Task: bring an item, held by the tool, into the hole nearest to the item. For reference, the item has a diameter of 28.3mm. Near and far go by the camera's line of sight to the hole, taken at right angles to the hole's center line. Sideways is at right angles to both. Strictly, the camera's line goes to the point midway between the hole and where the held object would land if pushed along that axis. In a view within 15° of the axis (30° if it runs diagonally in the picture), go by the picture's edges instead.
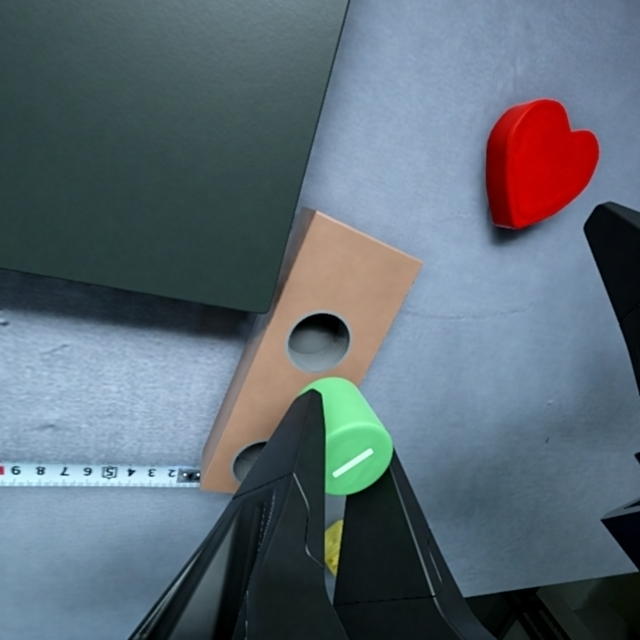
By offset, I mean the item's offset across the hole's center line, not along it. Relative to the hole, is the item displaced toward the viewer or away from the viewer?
Away from the viewer

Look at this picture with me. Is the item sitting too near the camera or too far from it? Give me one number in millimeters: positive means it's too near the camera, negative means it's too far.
-9.5 mm

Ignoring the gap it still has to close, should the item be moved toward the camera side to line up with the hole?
Yes

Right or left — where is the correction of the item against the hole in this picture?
Right
